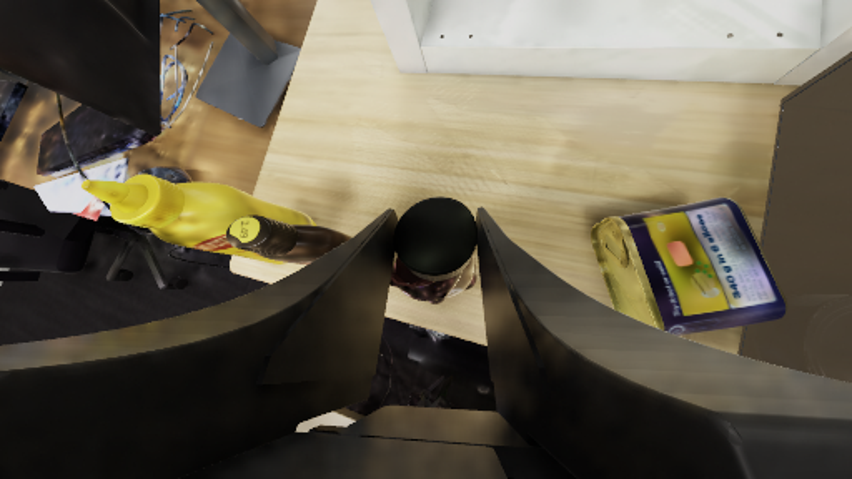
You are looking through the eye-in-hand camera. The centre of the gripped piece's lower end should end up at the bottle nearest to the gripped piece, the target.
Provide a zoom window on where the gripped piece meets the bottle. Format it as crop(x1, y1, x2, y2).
crop(320, 120, 520, 320)
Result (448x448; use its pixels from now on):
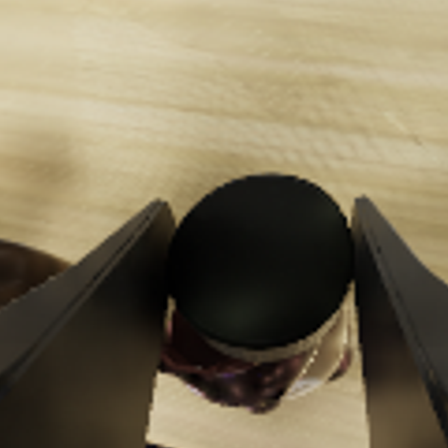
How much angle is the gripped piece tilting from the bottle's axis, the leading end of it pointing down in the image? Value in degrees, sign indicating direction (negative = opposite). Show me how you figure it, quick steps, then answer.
Leading end at [263, 276]
20 mm back along its center line: [256, 253]
If it were straight, that would be at [243, 258]
The difference has a component of 4.6 px up in the image
At about 5.02 px/mm, that's 4.6 / 5.02 = 0.9 mm
Its back end leans asin(0.9 / 20) = 3° that way, so its leading end points down in the image
Final answer: 3
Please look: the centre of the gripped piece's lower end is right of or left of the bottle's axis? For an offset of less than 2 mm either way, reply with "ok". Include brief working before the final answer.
Leading end at [263, 276], bottle at [201, 305]
Gap along the axis ≈ 11.5 mm
Pushed straight on, it lands at [272, 284]
Its miss has a component of 71.0 px right
Scale that way ≈ 3.96 px/mm
Offset = 71.0 / 3.96 = 17.9 mm
Final answer: Right
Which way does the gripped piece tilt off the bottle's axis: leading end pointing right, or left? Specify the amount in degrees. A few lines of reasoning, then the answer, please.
Leading end at [263, 276]
20 mm back along its center line: [256, 253]
If it were straight, that would be at [243, 258]
The difference has a component of 12.8 px right
At about 5.03 px/mm, that's 12.8 / 5.03 = 2.5 mm
Its back end leans asin(2.5 / 20) = 7° that way, so its leading end points left
Final answer: Left, 7°
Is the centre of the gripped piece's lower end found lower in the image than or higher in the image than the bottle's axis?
Higher
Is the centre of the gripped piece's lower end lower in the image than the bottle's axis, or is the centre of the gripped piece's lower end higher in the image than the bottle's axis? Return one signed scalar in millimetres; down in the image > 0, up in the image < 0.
-4.5
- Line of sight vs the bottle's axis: 18°
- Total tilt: 8°
